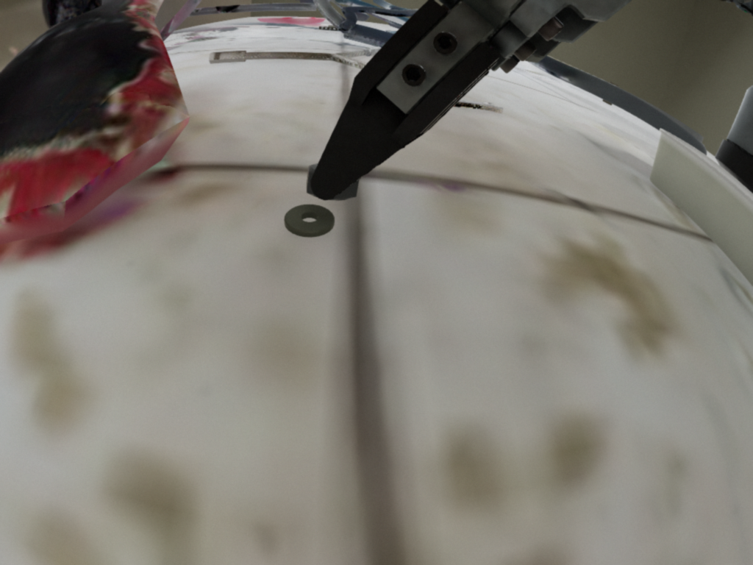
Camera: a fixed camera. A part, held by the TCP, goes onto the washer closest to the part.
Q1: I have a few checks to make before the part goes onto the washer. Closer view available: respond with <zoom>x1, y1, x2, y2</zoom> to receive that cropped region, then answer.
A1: <zoom>230, 140, 400, 310</zoom>
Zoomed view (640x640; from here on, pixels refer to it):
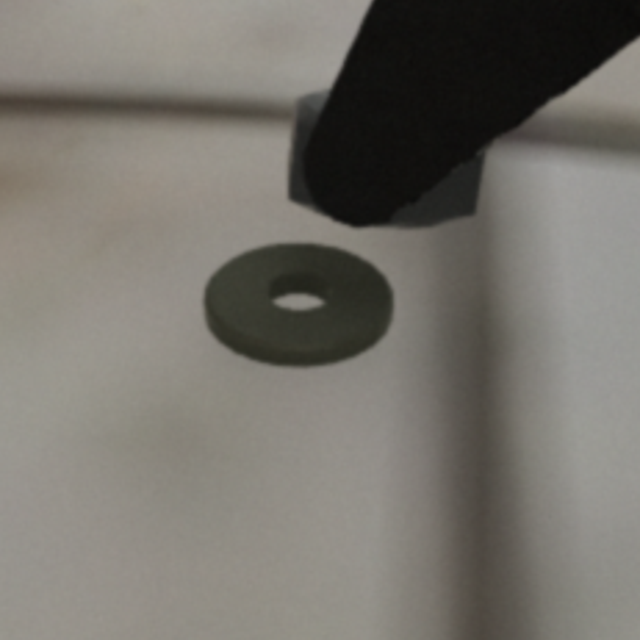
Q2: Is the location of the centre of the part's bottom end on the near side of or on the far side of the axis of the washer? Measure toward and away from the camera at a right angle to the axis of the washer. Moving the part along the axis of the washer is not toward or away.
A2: Far side
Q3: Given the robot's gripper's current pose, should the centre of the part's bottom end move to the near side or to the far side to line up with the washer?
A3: Near side
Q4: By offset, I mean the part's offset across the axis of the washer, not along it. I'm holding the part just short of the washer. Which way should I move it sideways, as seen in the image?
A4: Left.
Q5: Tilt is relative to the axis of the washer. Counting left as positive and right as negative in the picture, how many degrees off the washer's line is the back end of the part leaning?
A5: -3°
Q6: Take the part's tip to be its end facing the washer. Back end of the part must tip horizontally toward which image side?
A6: Left
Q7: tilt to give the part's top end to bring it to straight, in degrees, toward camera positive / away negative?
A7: +13°
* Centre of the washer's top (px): (299, 290)
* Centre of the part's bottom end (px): (377, 201)
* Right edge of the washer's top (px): (394, 294)
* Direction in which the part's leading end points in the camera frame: [-0.17, 0.84, 0.51]
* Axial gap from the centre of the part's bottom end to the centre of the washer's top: 7 mm
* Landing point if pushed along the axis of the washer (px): (371, 270)
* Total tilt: 13°
